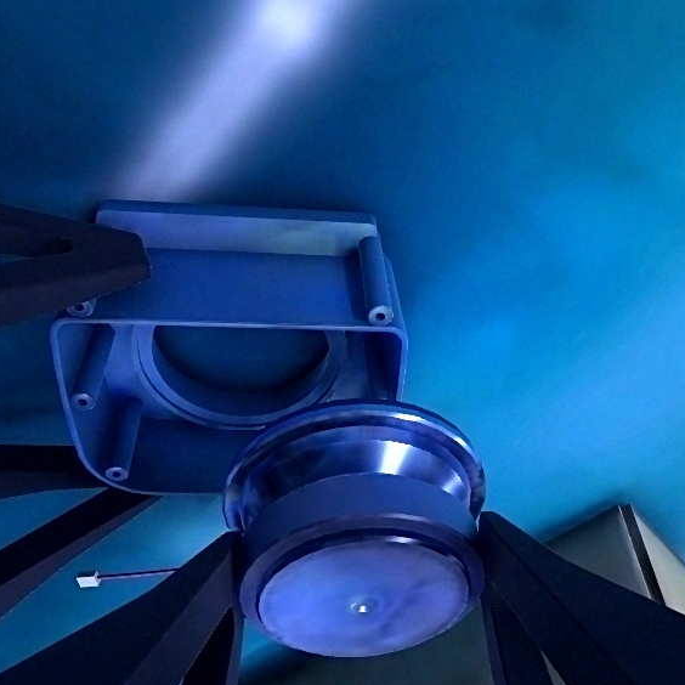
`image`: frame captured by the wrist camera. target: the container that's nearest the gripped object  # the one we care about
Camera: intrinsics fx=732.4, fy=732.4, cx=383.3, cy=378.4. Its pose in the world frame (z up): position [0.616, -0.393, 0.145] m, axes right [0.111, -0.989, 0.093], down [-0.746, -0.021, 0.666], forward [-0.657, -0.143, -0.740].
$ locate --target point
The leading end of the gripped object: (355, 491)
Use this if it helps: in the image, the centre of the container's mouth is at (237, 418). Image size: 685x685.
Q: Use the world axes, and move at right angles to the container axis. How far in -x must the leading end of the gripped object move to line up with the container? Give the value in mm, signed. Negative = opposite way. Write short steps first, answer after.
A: Move right ≈ -26.1 mm, along [0.03, -1.00, 0.00]
Move away from the camera ≈ 11.8 mm, along [-1.00, -0.03, 0.00]
x: -26.1 × 0.03 + 11.8 × -1.0 = -12.6 mm
So: 12.6

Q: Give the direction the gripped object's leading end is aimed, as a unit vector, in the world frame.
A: [-0.01, 0.00, -1.00]

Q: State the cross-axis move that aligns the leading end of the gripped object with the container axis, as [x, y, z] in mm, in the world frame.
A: [-12.5, 25.8, 0.0]

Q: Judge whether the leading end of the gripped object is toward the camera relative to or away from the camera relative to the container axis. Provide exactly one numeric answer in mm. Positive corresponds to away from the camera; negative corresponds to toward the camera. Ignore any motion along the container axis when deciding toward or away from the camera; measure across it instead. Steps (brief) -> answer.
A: Leading end at (355, 491), container at (237, 418)
Gap along the axis ≈ 33.1 mm
Pushed straight in, it lands at (346, 383)
Its miss has a component of 35.5 px toward the camera
Scale that way ≈ 3.01 px/mm
Offset = 35.5 / 3.01 = 11.8 mm
So: -11.8

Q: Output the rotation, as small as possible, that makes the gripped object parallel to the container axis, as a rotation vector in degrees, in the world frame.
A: [0, 0, 0]
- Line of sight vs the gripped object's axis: 50°
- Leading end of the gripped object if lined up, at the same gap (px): (228, 529)
